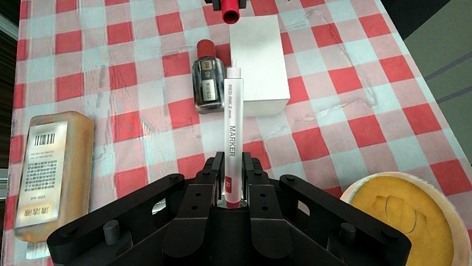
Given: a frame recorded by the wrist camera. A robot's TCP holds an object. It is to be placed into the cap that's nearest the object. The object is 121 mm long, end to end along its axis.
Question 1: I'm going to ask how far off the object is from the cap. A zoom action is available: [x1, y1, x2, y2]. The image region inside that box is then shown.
[170, 0, 310, 140]
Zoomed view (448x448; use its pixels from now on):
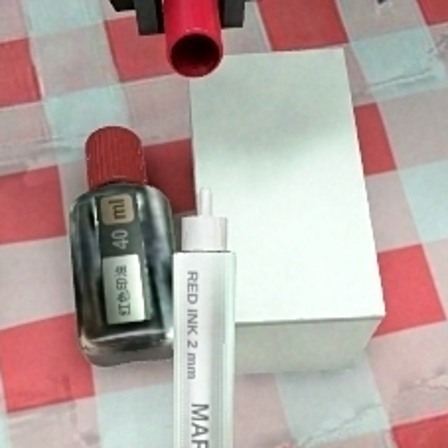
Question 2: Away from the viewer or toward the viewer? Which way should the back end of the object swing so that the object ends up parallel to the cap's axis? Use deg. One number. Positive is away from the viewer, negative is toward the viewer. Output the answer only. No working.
-28
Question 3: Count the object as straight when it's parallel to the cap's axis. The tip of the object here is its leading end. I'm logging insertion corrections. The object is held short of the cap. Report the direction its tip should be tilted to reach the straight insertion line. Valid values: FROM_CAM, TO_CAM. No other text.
FROM_CAM
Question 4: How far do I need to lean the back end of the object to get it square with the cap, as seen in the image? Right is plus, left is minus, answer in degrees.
6°
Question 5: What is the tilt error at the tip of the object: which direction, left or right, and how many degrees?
Right, 6°
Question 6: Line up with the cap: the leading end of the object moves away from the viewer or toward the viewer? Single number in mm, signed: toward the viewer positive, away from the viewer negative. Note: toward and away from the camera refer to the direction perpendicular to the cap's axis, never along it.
-0.1
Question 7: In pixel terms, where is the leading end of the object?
(205, 186)
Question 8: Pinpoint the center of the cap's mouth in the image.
(195, 56)
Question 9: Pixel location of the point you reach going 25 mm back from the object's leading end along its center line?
(204, 299)
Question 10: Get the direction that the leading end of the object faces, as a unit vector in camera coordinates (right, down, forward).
[0.01, -0.97, -0.23]
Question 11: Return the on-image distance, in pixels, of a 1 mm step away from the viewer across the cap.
3.5
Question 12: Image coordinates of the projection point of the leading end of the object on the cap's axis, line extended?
(207, 186)
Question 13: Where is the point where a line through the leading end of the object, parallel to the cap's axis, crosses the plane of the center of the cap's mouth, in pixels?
(193, 56)
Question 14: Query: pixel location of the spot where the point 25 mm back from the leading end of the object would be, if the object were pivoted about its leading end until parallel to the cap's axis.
(214, 286)
